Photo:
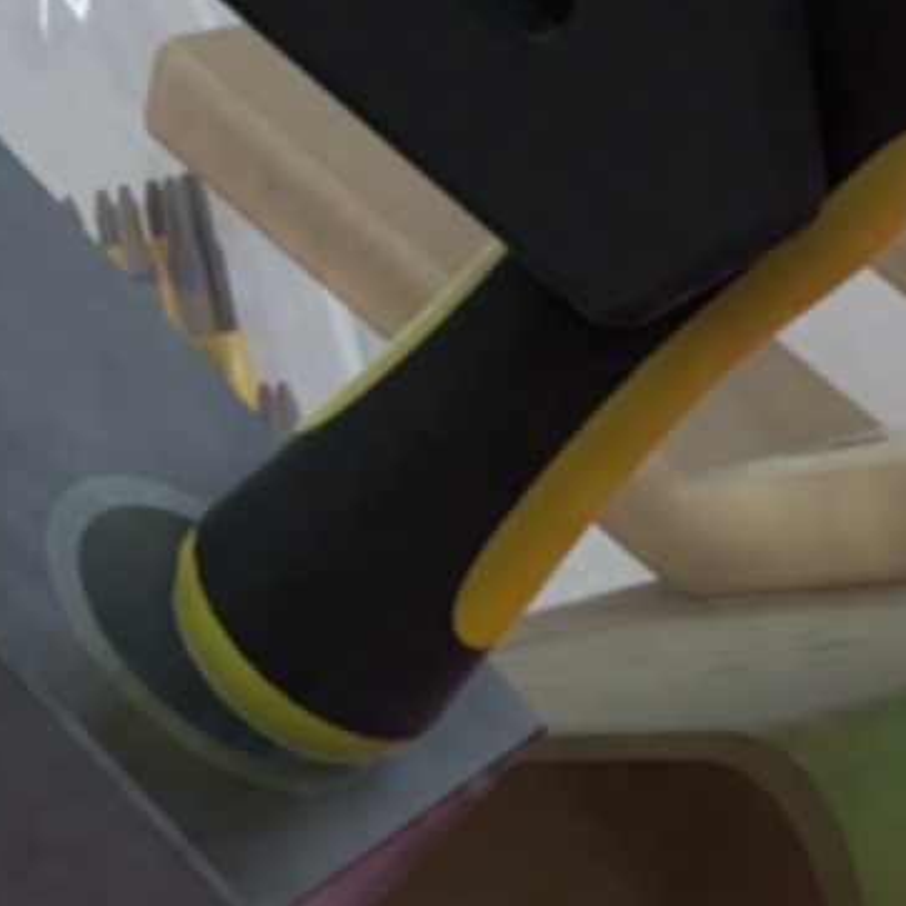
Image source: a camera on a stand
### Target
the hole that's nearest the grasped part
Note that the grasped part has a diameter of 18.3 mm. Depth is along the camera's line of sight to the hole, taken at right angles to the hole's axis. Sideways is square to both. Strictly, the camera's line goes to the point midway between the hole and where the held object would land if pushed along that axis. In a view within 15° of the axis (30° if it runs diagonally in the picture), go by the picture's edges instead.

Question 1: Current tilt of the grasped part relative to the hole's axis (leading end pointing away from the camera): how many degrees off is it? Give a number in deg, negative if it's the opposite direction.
3
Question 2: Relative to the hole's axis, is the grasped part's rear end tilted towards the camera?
Yes
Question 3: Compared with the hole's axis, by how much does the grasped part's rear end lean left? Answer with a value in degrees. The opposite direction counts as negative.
0
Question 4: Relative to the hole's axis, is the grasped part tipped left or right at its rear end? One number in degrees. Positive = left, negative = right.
0
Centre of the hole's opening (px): (214, 632)
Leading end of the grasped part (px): (272, 670)
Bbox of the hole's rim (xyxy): [76, 503, 349, 764]
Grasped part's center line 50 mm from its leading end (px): (802, 98)
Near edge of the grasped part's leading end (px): (220, 727)
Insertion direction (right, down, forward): [-0.59, 0.60, 0.54]
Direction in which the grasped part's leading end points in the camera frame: [-0.57, 0.57, 0.59]
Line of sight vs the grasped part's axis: 56 deg
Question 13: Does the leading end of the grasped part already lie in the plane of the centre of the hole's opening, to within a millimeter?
Yes
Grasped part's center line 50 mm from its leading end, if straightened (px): (818, 83)
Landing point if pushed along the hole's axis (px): (268, 674)
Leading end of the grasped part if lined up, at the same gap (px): (218, 628)
